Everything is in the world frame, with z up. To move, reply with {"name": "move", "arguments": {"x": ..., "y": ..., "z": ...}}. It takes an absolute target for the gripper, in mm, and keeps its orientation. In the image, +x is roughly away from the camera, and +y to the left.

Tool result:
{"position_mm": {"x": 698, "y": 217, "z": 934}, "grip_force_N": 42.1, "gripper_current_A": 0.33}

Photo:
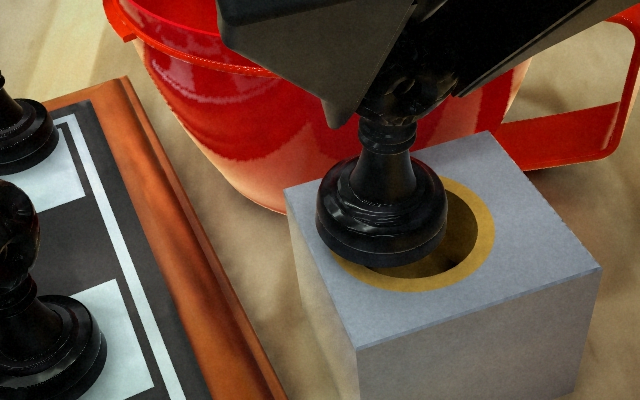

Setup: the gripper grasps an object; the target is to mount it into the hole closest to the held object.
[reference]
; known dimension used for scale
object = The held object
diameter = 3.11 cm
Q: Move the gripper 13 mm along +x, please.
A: {"name": "move", "arguments": {"x": 711, "y": 217, "z": 934}}
